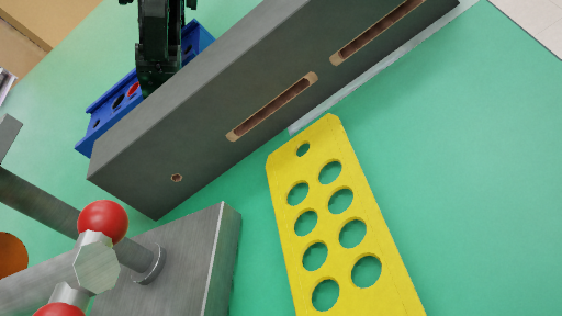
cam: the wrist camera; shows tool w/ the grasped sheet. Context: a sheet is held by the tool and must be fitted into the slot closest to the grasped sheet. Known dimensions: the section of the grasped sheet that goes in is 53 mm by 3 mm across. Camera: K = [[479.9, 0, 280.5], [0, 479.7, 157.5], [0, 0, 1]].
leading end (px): (298, 135)
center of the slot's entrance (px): (270, 108)
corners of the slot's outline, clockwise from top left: (231, 131), (304, 76), (311, 83), (238, 137)
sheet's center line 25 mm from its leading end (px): (307, 162)
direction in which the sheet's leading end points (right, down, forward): [-0.16, -0.63, 0.76]
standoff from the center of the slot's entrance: 0.0164 m
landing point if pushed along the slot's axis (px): (293, 119)

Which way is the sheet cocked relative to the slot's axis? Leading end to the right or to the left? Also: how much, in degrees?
left, 1°

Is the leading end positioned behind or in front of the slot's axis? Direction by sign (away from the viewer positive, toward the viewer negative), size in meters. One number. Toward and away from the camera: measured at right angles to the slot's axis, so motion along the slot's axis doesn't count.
+0.0126

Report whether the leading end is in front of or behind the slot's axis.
behind

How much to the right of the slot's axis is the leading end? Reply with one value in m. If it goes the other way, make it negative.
+0.0118

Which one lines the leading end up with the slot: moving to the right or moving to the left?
left

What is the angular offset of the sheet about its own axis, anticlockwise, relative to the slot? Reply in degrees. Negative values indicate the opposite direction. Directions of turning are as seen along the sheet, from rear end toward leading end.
0
